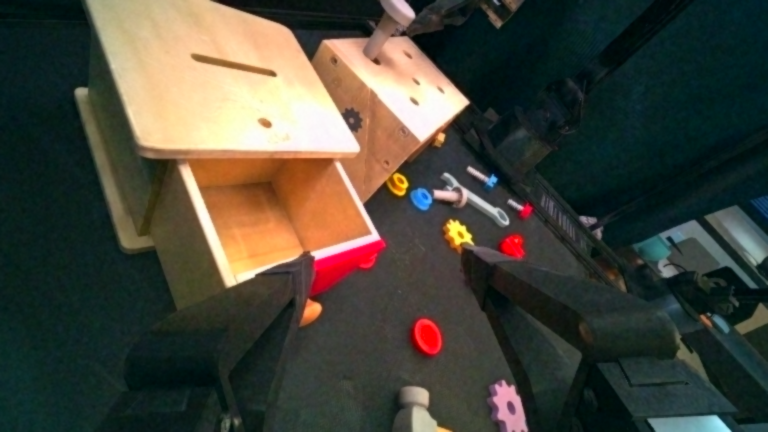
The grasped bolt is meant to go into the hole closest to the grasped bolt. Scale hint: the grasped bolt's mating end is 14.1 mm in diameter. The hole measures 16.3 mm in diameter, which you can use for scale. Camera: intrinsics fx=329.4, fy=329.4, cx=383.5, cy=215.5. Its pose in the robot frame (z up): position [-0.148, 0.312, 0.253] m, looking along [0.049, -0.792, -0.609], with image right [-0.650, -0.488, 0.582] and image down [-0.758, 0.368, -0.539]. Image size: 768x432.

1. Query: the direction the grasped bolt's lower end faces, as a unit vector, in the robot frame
[0.00, -0.02, -1.00]

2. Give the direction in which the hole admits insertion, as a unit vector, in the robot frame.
[0.00, 0.00, -1.00]

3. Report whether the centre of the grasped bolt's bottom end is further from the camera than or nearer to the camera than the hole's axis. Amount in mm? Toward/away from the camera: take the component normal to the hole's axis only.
Can't tell exactly from this view: somewhere between 11.0 mm nearer and 2.0 mm further. A closer look or another angle would help.

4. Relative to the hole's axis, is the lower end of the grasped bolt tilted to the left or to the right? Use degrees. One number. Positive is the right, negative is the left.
0
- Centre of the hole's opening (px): [374, 59]
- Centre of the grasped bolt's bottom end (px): [368, 55]
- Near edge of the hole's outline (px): [372, 61]
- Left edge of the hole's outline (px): [367, 54]
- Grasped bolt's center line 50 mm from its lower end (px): [397, 9]
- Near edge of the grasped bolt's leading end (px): [366, 57]
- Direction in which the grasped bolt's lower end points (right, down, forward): [-0.58, 0.53, 0.62]
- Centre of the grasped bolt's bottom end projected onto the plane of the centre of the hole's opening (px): [367, 55]
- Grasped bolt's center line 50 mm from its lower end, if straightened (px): [398, 9]
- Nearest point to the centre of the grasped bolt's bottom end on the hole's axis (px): [374, 58]
